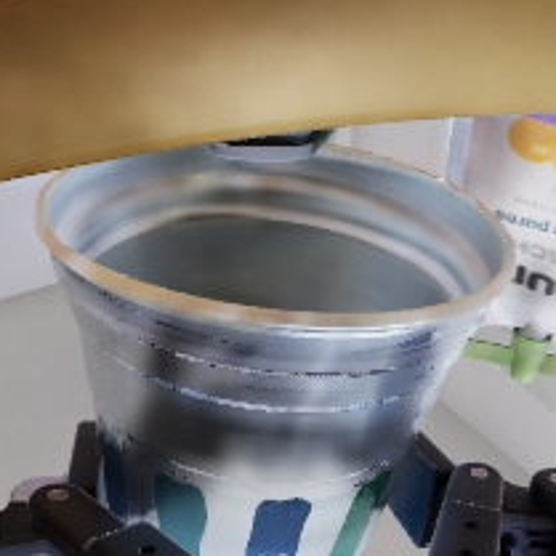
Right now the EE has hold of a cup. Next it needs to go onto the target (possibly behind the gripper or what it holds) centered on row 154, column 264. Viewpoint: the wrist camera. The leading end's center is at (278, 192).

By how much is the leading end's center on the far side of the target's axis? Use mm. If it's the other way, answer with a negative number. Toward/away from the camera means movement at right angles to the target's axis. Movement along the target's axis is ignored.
-2
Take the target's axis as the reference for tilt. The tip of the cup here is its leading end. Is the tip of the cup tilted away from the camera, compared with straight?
Yes
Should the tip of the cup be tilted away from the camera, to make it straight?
No
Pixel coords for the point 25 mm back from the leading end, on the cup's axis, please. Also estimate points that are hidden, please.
(267, 301)
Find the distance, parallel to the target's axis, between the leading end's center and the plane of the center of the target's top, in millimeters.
7 mm
